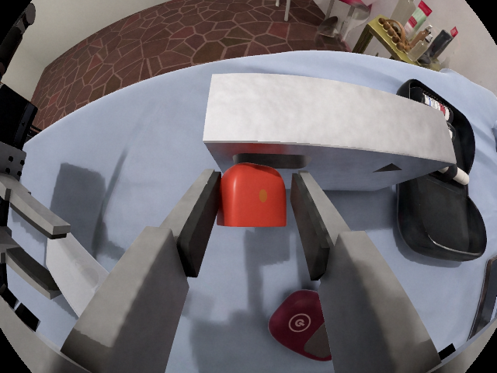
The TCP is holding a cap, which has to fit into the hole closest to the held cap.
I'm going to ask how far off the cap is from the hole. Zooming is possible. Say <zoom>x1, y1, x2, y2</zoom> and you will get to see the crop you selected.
<zoom>200, 90, 380, 270</zoom>
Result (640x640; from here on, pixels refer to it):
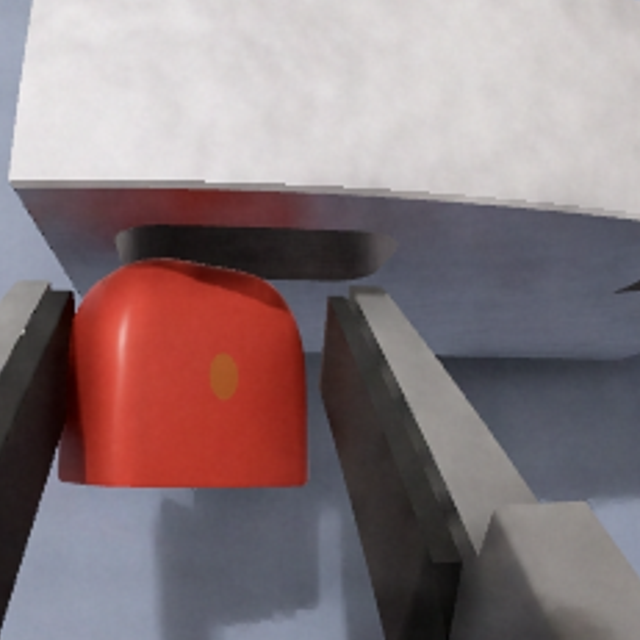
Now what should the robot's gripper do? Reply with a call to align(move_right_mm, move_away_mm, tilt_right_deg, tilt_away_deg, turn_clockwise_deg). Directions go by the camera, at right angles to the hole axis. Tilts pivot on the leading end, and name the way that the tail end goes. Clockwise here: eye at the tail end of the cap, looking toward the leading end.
align(8.0, 0.5, 0, 0, -30)
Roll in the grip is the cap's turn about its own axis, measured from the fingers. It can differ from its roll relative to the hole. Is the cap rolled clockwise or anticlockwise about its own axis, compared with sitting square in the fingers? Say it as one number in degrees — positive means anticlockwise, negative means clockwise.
-31
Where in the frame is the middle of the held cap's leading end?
(189, 271)
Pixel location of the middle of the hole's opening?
(254, 256)
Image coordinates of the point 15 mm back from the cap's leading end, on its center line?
(186, 395)
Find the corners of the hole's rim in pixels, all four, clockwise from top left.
(109, 223), (411, 234), (366, 282), (126, 276)
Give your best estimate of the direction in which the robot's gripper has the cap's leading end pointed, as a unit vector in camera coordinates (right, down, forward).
[0.02, -0.98, 0.17]
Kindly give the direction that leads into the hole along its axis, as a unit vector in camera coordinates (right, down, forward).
[0.03, -0.98, 0.17]
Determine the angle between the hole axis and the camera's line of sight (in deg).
73
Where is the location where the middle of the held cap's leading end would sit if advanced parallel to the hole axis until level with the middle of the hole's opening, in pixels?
(189, 253)
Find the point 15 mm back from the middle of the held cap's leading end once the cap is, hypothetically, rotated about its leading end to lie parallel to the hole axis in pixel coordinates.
(185, 395)
